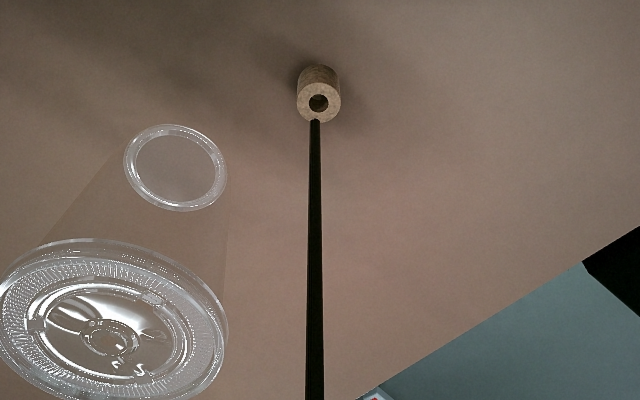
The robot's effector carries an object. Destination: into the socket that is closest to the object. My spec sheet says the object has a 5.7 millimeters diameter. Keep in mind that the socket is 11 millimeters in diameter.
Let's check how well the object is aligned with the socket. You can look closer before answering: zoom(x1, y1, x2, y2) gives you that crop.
zoom(260, 70, 360, 170)
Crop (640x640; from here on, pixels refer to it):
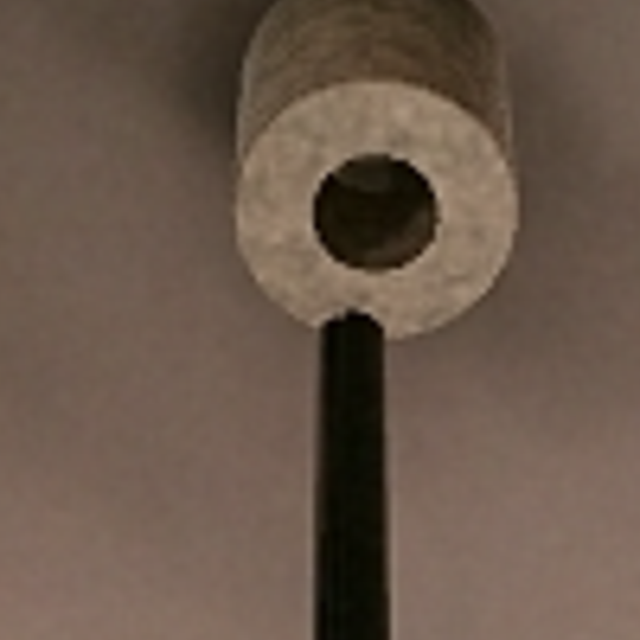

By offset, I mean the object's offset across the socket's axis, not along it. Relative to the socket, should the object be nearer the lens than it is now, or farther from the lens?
Nearer

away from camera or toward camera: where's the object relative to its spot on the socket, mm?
away from camera, 4.1 mm

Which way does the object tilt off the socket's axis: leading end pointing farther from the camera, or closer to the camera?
Closer

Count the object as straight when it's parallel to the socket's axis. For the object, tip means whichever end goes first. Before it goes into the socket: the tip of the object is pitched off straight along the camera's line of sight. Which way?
Toward the lens
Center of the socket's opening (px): x=375, y=214
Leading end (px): x=351, y=340
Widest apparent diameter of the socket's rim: 129 px
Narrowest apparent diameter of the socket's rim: 117 px
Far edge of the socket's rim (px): x=375, y=272
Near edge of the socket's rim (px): x=375, y=154
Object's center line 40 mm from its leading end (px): x=351, y=611
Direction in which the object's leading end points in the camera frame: [-0.01, -0.61, 0.79]
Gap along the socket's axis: 15.3 mm
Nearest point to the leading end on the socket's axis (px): x=375, y=295
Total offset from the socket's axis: 4.6 mm
